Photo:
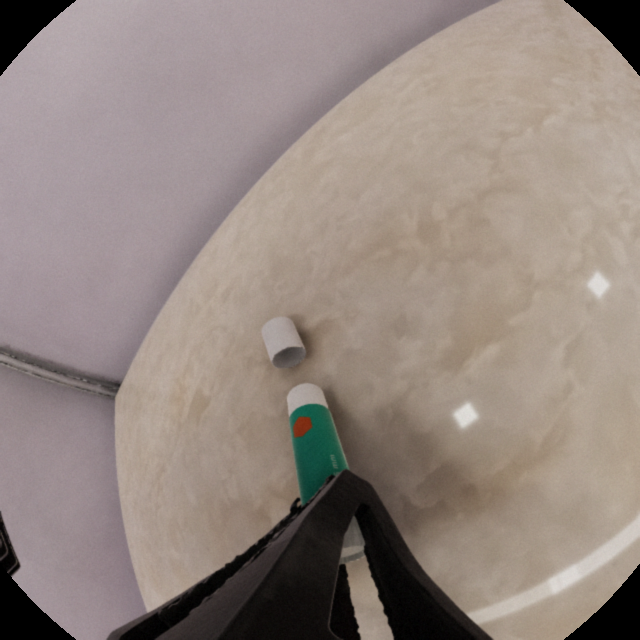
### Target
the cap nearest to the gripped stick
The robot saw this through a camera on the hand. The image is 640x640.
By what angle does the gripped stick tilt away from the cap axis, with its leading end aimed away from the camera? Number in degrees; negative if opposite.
26

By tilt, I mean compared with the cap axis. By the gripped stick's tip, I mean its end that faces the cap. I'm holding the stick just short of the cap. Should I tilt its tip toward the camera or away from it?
Toward the camera.

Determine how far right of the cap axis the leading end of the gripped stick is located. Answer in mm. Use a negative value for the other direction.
0

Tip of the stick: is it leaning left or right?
Right.

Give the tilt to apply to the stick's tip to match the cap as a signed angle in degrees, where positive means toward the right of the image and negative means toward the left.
-6°

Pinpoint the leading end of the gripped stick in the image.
[305, 397]

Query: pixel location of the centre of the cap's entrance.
[289, 357]

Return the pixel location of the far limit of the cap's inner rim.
[292, 366]

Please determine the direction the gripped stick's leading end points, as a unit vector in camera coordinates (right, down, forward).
[-0.18, -0.39, 0.90]

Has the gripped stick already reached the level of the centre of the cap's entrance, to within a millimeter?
no

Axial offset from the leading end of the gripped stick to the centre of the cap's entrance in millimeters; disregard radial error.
24 mm

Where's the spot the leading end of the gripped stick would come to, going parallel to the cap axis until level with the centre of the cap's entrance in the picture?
[289, 359]
